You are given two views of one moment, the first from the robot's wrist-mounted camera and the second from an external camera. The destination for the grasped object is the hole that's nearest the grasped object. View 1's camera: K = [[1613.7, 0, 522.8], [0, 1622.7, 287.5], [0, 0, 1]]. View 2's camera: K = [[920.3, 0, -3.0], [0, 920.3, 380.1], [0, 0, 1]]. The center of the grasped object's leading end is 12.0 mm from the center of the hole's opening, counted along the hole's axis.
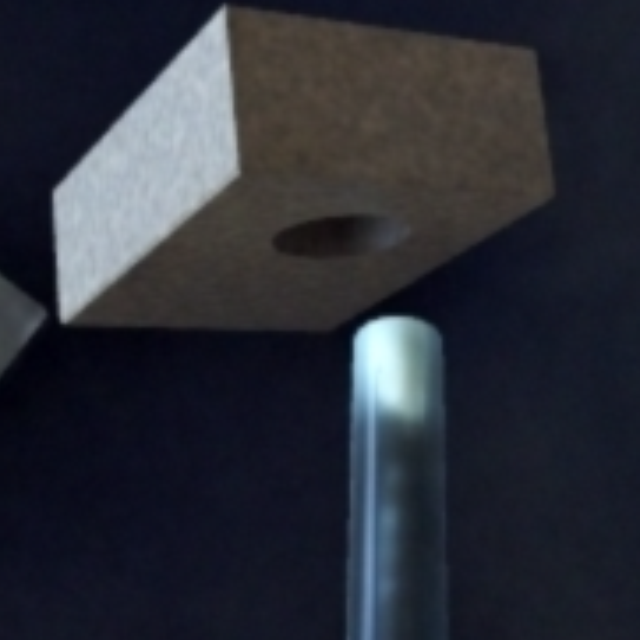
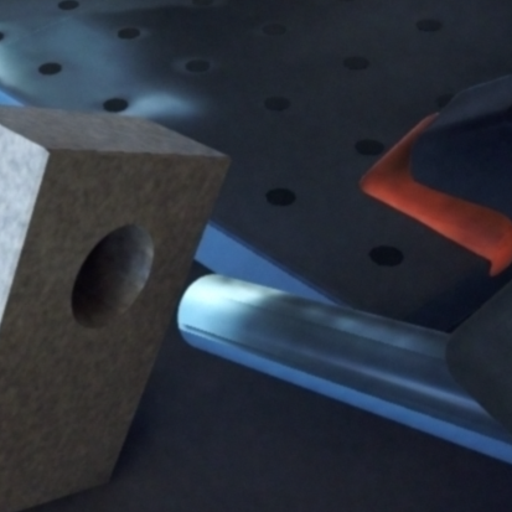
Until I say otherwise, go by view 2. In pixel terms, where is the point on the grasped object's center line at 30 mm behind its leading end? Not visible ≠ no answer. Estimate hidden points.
[393, 369]
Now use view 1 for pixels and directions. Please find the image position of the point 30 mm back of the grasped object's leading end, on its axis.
[397, 582]
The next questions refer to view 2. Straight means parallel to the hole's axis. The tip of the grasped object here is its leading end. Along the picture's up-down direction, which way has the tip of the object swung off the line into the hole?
Downward
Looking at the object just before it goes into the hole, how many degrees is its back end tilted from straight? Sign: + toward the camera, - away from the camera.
+20°
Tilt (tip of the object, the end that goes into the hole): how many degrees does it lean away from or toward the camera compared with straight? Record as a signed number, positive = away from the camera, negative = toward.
20°
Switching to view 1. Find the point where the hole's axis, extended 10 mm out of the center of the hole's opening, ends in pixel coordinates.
[349, 322]
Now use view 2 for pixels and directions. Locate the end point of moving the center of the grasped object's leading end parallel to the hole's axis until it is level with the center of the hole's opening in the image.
[140, 272]
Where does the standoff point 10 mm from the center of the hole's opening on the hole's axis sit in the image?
[167, 311]
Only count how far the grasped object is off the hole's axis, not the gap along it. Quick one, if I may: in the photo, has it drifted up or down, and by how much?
Up, 2.6 mm
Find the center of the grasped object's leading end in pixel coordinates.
[205, 310]
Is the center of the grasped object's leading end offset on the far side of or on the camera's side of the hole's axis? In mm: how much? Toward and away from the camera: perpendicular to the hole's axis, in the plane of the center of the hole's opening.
Far side, 5.1 mm
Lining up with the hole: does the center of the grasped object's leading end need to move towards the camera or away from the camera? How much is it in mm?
Towards, 5.1 mm
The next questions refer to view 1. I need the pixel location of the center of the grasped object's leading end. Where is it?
[398, 339]
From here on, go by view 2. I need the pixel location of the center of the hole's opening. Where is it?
[113, 277]
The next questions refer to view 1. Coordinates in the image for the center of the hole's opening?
[340, 237]
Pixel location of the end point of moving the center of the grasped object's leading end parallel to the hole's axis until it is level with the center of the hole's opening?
[387, 238]
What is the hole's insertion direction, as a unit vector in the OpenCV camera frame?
[-0.13, -0.96, 0.26]
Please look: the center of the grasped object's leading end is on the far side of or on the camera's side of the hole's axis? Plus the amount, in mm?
Far side, 2.3 mm
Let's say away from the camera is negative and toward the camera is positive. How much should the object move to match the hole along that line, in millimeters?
+2.3 mm
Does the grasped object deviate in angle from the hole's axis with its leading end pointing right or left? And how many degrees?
Right, 6°
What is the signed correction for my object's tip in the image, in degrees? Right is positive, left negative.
-6°
